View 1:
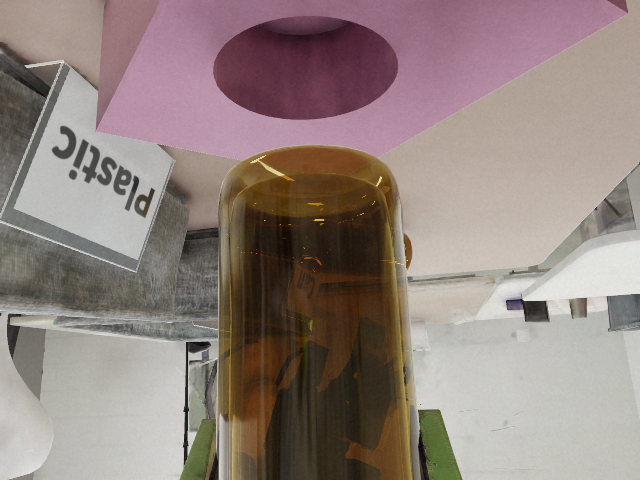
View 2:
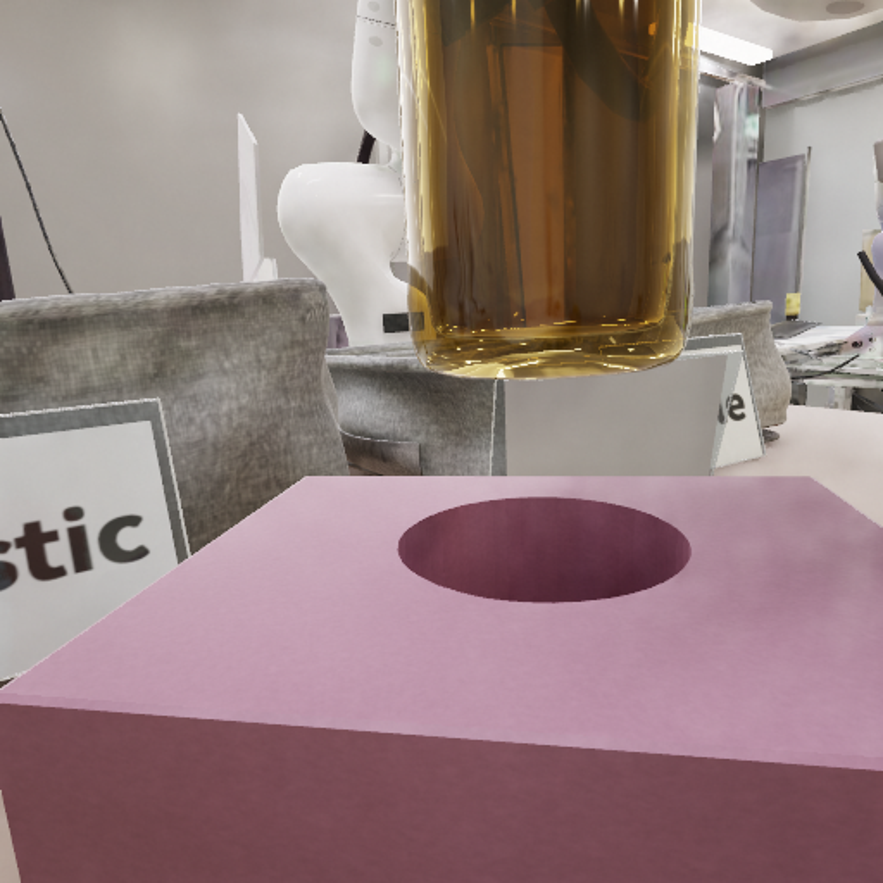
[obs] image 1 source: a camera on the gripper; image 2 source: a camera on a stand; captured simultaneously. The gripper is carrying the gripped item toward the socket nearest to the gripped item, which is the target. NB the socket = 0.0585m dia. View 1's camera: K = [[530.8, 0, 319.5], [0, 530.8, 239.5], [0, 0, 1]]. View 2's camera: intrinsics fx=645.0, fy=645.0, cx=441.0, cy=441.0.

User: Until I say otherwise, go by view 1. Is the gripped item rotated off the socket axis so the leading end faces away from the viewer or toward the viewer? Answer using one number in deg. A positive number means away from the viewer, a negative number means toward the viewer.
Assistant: 0
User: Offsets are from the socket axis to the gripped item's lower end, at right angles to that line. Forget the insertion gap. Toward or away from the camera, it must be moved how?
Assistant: Away from the camera
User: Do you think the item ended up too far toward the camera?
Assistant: Yes
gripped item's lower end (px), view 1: (308, 175)
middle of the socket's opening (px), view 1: (306, 76)
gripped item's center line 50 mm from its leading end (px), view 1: (315, 345)
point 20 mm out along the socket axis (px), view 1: (308, 133)
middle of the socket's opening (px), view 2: (539, 538)
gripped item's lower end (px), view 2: (546, 368)
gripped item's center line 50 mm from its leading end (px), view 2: (543, 92)
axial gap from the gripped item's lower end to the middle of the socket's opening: 34.9 mm
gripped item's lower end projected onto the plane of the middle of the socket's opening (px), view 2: (548, 535)
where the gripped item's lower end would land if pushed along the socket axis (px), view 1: (304, 72)
